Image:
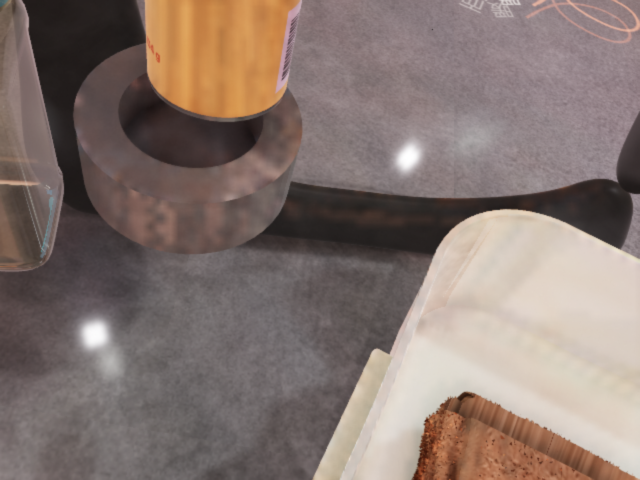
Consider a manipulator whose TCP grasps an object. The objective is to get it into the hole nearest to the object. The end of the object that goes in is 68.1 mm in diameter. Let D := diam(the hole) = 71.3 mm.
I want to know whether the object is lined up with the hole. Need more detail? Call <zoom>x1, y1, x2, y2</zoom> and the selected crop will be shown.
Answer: <zoom>60, 0, 380, 320</zoom>
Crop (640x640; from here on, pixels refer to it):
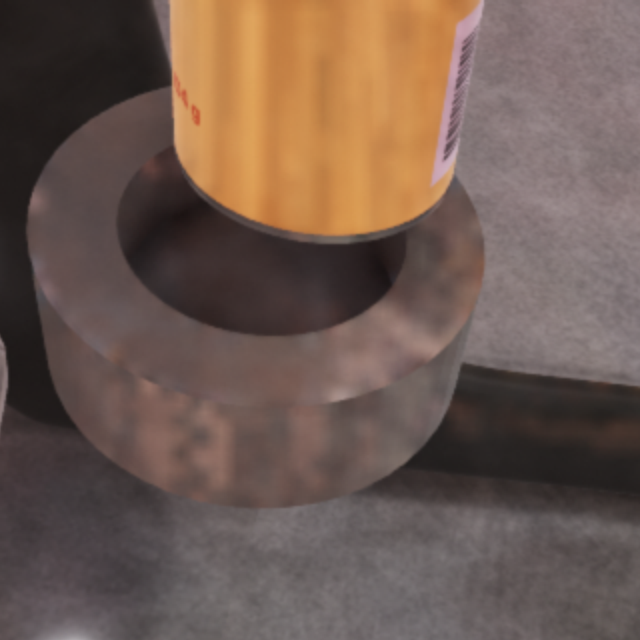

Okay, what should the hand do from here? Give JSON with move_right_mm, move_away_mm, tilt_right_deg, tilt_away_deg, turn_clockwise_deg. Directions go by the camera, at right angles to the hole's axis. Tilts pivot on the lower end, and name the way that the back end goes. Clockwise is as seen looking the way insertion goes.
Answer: {"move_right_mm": -11.3, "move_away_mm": -9.7, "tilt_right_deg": 1, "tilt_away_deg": -5, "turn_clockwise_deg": 0}

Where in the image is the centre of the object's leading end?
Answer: (317, 152)

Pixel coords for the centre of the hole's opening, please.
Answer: (265, 226)

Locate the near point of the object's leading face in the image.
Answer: (312, 244)

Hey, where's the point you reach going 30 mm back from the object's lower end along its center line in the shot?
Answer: (324, 44)

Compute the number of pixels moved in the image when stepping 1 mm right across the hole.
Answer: 4.1

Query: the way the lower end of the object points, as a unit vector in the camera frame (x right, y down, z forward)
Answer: [-0.19, 0.62, 0.76]

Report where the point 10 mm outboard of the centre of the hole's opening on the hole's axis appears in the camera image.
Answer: (266, 197)

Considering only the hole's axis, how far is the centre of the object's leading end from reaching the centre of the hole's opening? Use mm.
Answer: 17.3 mm

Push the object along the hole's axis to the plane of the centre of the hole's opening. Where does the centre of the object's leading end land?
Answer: (312, 203)
